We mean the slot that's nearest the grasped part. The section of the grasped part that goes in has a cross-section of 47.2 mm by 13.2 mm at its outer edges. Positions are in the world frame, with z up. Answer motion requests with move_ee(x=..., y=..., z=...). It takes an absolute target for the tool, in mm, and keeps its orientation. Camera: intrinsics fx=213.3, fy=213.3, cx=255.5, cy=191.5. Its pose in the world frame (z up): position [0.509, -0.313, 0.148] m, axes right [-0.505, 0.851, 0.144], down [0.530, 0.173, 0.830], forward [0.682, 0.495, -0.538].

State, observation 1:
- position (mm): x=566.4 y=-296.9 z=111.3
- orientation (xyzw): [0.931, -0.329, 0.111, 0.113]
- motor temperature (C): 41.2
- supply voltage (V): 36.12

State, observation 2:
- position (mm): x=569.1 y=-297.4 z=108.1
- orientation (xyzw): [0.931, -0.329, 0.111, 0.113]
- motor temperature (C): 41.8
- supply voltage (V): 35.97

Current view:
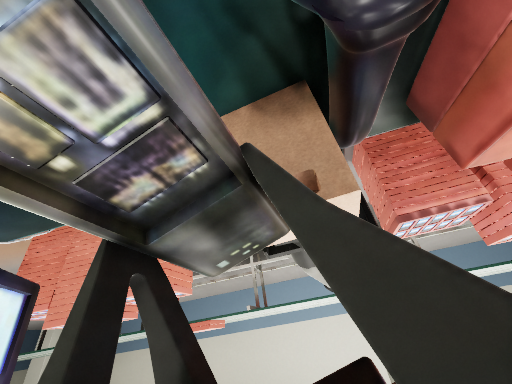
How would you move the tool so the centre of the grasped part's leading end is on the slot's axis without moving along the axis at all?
move_ee(x=555.3, y=-286.5, z=81.2)

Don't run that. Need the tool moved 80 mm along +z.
move_ee(x=569.1, y=-297.4, z=188.1)

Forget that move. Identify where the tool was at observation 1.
x=566.4 y=-296.9 z=111.3
